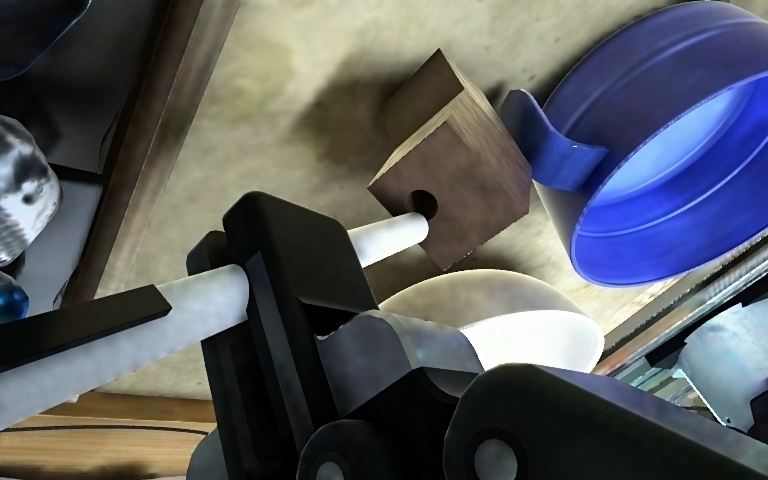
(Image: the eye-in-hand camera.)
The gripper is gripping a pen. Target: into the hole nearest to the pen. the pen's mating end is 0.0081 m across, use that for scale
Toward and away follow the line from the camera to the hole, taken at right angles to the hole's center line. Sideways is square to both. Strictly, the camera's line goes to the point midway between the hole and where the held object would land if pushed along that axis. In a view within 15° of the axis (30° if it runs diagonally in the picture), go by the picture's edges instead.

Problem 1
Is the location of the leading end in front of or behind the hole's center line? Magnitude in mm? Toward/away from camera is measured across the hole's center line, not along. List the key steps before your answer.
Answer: Leading end at (415, 227), hole at (421, 205)
Gap along the axis ≈ 3.8 mm
Pushed straight in, it lands at (418, 221)
Its miss has a component of 15.1 px away from the viewer
Scale that way ≈ 3.36 px/mm
Offset = 15.1 / 3.36 = 4.5 mm
Final answer: behind, 4.5 mm
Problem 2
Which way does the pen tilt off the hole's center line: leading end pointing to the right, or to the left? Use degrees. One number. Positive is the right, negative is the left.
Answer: 14
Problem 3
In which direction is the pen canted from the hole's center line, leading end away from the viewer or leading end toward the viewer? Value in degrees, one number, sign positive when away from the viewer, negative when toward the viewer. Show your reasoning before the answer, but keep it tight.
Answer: Leading end at (415, 227)
50 mm back along its center line: (324, 260)
If it were straight, that would be at (361, 340)
The difference has a component of 46.3 px toward the viewer
At about 4.3 px/mm, that's 46.3 / 4.3 = 10.8 mm
Its rear end leans asin(10.8 / 50) = 12° that way, so its leading end points away from the viewer
Final answer: 12
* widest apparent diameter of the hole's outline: 34 px
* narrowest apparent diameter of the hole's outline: 31 px
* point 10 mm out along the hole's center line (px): (413, 221)
